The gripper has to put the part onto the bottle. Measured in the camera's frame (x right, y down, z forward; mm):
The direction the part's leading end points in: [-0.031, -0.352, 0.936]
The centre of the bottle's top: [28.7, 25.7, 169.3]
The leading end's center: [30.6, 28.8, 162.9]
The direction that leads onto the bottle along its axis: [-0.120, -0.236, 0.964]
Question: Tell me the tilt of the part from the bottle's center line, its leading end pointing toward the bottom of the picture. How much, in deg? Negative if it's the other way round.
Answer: -6.8
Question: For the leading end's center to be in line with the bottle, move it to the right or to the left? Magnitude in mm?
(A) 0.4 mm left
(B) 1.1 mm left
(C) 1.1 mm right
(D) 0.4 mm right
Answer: B
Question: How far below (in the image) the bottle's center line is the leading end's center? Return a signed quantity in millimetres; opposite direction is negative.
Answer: +1.4
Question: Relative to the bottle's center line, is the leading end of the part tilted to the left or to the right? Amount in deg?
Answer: 5.0° right
